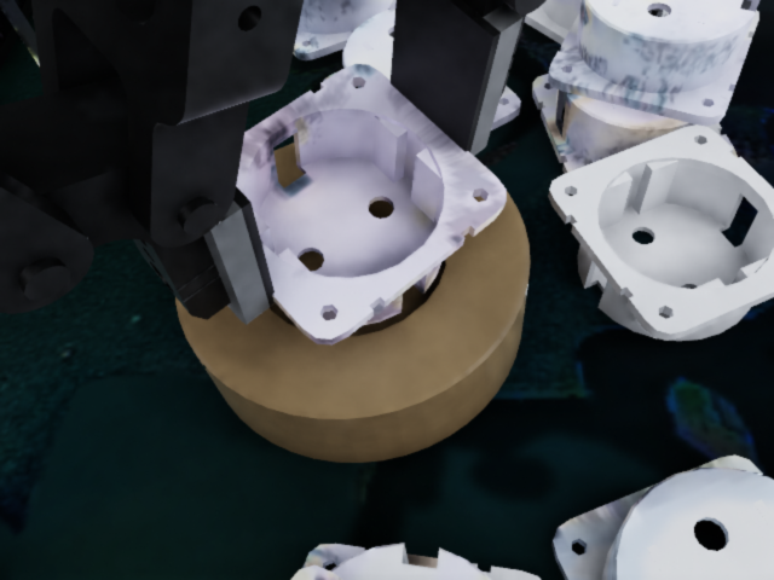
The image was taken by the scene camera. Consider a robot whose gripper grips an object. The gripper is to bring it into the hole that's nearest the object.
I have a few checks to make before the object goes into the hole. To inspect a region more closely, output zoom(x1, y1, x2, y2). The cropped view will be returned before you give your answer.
zoom(230, 50, 570, 390)
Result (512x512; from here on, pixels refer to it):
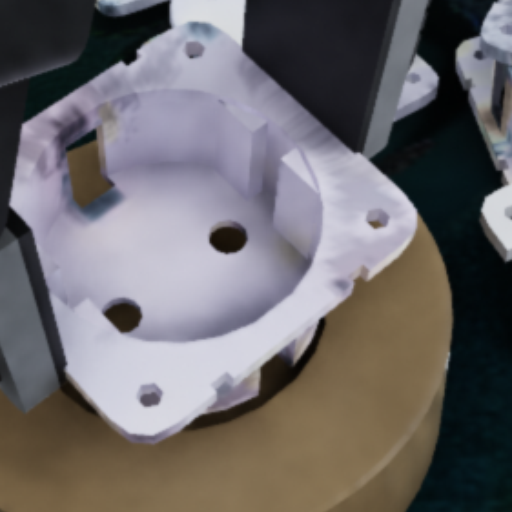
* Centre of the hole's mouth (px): [180, 305]
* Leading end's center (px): [176, 281]
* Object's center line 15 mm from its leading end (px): [174, 223]
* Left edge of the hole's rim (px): [35, 336]
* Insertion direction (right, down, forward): [0.09, 0.56, 0.83]
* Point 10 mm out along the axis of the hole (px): [170, 261]
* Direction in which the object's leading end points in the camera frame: [-0.03, 0.42, 0.91]
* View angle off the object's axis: 29°
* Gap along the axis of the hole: 5.8 mm
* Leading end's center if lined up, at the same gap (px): [174, 280]
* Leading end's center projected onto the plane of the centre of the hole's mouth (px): [181, 306]

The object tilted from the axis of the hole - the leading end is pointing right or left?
Left

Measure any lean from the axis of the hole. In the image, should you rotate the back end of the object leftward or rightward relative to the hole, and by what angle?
Leftward, 5°

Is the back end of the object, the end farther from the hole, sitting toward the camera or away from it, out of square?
Toward the camera

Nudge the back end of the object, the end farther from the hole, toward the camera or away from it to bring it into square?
Away from it

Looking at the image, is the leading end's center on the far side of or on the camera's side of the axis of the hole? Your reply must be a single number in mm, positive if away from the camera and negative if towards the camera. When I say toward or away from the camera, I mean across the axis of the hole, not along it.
-0.2
